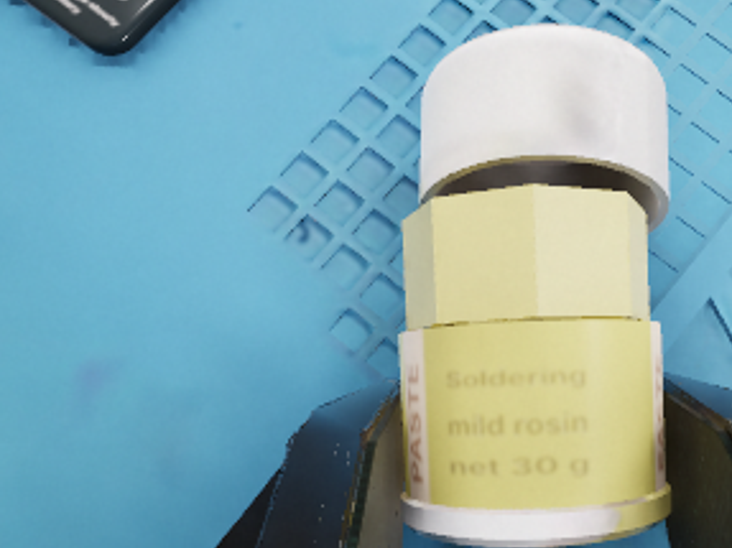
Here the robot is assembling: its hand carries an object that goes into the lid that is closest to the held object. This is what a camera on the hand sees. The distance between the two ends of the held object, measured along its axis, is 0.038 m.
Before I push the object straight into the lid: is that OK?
No. Tilt the object's tail end 2.2° left and 11.1° closer to the camera, pivoting on its leading end. Move the object 2.5 mm right and 9.8 mm farther from the camera. Then push it straight in.
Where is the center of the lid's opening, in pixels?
(543, 215)
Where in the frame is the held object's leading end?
(524, 216)
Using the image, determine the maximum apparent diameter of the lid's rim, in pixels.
230
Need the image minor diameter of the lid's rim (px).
96
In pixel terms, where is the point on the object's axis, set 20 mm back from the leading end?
(530, 375)
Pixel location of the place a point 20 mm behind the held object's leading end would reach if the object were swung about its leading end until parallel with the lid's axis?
(524, 372)
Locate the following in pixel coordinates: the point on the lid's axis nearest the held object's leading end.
(543, 245)
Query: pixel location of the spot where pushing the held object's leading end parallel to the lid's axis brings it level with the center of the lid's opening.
(524, 183)
